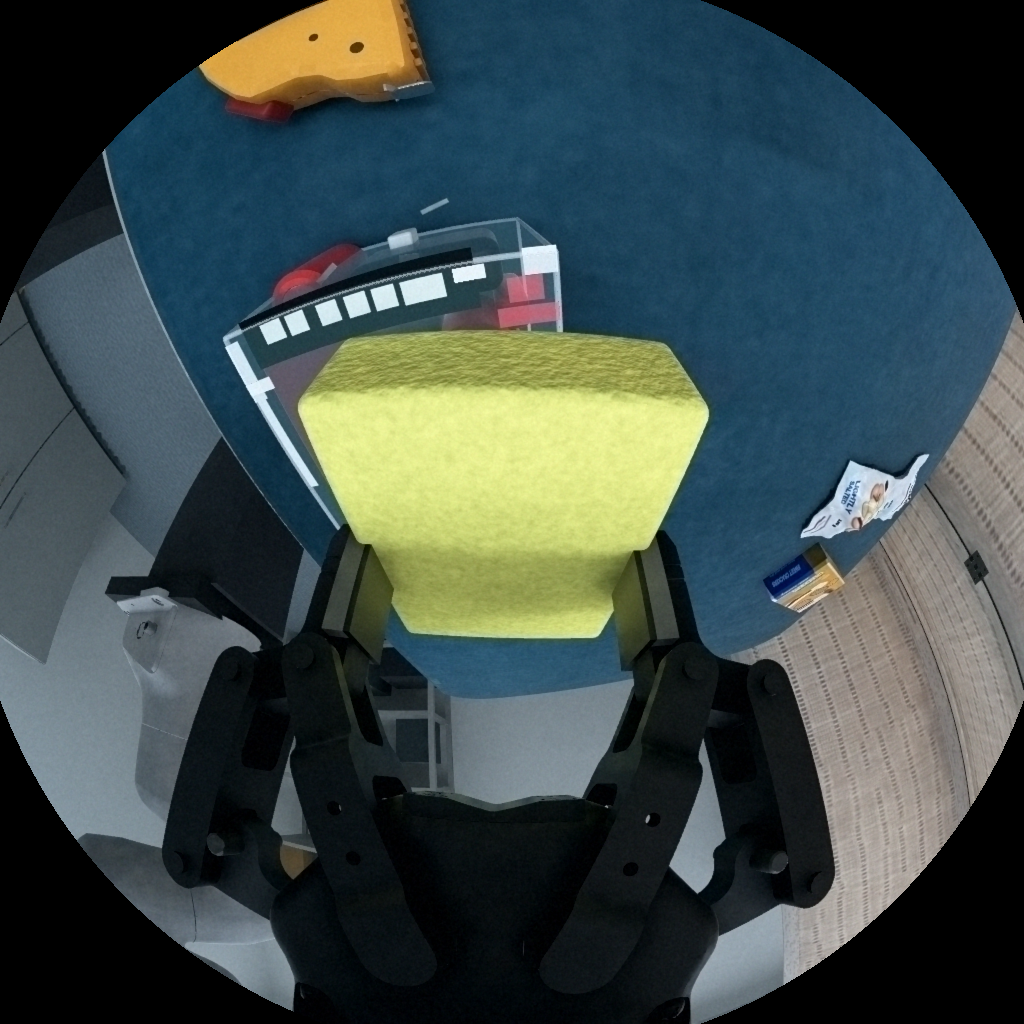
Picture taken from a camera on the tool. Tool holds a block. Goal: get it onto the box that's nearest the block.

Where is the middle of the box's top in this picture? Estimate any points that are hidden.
[422, 457]
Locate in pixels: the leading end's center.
[504, 489]
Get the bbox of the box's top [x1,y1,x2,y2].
[215, 237, 568, 570]
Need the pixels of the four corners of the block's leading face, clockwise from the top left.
[345, 336], [667, 340], [592, 575], [417, 571]
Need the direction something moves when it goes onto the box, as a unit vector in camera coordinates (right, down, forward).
[-0.09, -0.76, 0.64]
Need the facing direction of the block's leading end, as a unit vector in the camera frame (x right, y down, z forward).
[0.02, -0.77, 0.64]
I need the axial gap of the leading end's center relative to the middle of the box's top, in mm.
4.4
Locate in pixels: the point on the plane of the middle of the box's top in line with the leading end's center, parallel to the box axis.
[503, 478]
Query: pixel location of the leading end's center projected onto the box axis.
[421, 467]
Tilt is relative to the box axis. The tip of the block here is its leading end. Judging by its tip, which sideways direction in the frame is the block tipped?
Right
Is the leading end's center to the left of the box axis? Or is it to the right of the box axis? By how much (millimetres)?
23.1 mm right
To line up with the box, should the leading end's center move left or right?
Left
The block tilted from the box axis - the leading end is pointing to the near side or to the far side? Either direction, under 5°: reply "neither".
neither
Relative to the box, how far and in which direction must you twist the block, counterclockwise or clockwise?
Twist it 7.2° counterclockwise.
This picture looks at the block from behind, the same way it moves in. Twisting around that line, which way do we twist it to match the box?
Counterclockwise.
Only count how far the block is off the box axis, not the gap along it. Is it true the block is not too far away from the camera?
No
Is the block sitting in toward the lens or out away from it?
out
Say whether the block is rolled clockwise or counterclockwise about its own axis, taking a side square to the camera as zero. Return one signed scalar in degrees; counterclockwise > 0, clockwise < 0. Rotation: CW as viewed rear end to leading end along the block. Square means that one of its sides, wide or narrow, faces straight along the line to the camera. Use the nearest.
1.6
